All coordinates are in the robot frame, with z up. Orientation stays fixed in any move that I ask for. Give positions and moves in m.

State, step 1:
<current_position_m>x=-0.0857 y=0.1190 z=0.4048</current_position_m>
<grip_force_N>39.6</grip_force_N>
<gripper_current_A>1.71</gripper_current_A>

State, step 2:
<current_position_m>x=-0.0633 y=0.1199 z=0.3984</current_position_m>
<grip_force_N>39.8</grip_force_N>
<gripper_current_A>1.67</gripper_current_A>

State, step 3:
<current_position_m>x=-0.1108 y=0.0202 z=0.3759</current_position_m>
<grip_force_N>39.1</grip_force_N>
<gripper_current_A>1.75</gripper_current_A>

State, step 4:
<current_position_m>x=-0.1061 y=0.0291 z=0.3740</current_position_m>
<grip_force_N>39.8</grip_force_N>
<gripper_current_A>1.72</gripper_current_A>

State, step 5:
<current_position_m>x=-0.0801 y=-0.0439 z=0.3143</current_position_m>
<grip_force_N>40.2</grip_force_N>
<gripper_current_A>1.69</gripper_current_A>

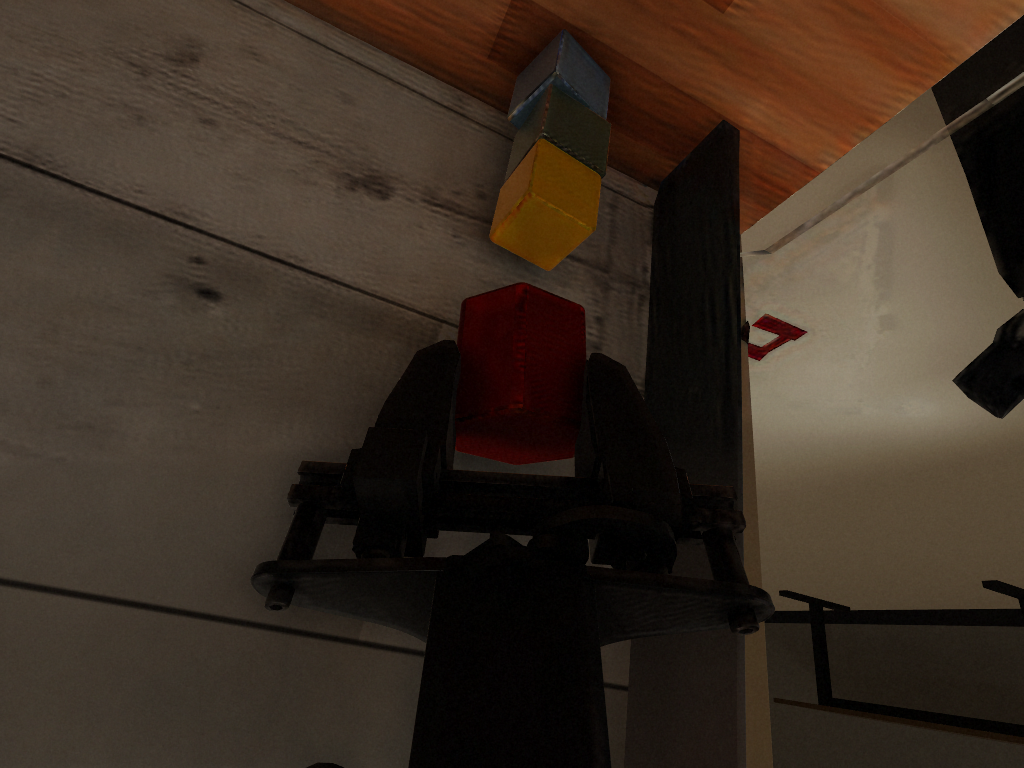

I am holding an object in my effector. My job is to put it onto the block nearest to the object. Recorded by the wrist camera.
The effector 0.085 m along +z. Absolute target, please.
x=-0.0801 y=-0.0439 z=0.3993
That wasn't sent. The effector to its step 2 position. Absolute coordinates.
x=-0.0633 y=0.1199 z=0.3984
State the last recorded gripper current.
1.69 A
